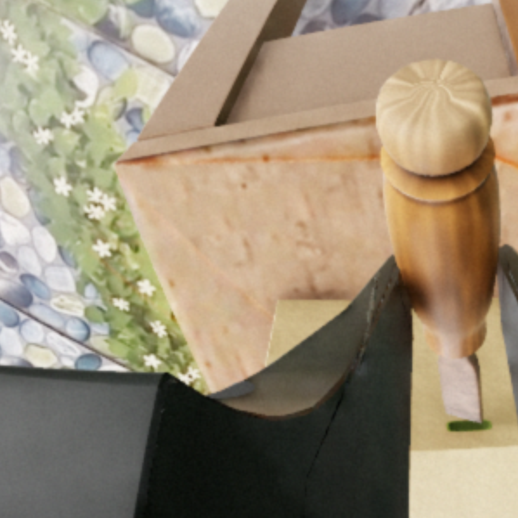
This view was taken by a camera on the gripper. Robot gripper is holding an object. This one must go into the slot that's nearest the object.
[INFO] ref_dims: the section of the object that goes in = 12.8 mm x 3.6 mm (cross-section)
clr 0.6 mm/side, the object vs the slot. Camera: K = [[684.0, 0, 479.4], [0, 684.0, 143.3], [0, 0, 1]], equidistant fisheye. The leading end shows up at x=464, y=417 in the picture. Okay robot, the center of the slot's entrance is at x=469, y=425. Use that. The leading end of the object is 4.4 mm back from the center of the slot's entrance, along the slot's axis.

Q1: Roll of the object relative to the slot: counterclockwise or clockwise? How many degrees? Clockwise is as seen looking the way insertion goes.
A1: clockwise, 24 degrees
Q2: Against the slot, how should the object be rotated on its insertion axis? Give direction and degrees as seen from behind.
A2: Anticlockwise 24°
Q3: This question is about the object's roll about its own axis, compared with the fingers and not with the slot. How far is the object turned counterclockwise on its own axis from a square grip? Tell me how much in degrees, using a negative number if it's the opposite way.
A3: -21
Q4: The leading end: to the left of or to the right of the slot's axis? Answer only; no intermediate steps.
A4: left
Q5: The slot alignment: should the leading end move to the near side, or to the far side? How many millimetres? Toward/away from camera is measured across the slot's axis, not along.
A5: far side, 0.5 mm
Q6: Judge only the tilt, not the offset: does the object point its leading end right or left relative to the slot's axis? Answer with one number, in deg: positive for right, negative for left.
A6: 3
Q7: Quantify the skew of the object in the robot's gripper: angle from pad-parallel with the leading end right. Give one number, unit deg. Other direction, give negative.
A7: -1
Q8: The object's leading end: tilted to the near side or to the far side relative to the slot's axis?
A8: far side
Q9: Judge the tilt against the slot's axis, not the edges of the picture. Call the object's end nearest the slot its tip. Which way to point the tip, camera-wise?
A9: Toward the camera.
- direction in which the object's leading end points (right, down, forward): [0.01, 0.65, 0.76]
